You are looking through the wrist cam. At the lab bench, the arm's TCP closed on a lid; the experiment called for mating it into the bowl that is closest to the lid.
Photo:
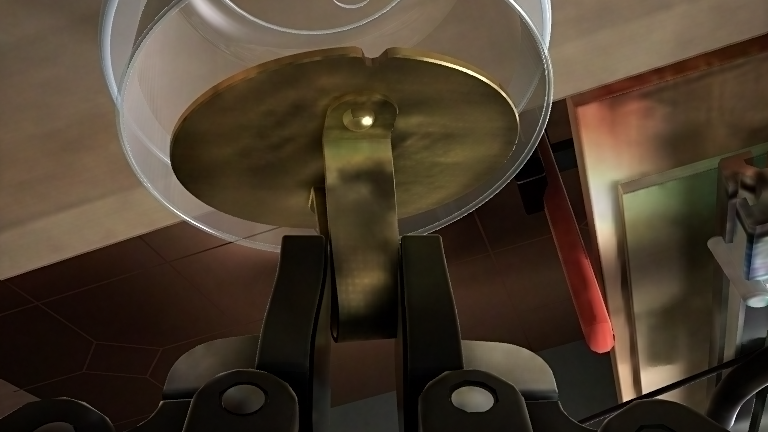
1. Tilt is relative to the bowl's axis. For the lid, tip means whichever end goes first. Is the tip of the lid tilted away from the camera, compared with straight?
No

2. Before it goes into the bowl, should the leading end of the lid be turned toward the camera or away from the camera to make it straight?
away

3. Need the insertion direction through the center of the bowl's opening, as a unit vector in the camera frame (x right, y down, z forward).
[-0.13, -0.79, 0.59]

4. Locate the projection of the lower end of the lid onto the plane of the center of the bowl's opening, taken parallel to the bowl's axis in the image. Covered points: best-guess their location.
(337, 82)

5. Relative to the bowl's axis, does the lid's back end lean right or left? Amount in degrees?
Left, 1°

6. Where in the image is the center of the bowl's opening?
(341, 132)

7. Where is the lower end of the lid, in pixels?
(347, 150)

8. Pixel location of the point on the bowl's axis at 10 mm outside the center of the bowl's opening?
(346, 170)

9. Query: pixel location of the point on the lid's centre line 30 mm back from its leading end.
(365, 315)

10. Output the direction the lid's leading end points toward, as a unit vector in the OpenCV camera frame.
[-0.12, -0.90, 0.41]

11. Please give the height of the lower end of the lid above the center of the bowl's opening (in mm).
17.0 mm

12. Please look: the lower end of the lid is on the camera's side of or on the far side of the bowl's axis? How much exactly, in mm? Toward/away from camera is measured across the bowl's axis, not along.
Camera's side, 13.6 mm

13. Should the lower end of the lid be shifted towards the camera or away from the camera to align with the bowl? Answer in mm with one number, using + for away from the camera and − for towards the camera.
13.6
